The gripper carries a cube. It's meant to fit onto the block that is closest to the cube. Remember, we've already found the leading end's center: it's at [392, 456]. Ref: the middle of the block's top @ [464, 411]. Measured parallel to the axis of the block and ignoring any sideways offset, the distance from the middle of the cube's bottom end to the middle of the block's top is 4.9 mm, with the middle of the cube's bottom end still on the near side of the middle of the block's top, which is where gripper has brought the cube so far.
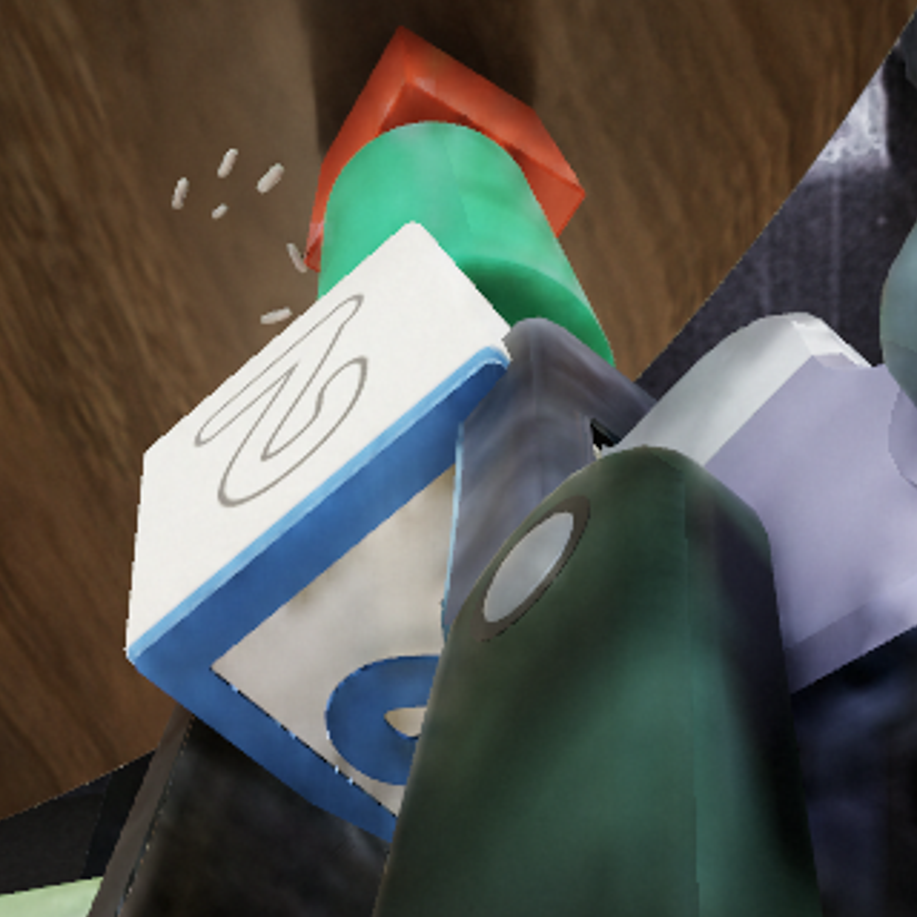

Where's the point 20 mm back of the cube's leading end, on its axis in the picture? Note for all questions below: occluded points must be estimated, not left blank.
[430, 570]
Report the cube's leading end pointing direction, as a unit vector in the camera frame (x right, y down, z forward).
[-0.20, -0.44, 0.88]
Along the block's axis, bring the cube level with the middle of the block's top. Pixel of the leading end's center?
[391, 432]
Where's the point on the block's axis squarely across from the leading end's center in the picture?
[468, 434]
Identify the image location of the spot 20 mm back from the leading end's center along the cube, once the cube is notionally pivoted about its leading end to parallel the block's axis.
[395, 575]
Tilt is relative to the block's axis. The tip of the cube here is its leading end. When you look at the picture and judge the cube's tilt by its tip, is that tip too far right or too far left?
The tip is too far left.
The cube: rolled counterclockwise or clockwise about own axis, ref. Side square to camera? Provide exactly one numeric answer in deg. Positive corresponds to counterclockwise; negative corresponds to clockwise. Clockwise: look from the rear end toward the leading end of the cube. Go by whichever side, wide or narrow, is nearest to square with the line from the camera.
24.0
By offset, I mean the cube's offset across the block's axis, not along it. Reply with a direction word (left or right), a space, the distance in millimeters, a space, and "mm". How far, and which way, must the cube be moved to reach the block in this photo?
right 6.9 mm
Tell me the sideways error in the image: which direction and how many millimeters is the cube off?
Left, 6.9 mm
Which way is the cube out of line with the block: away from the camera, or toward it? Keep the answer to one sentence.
It is out of line away from the camera.
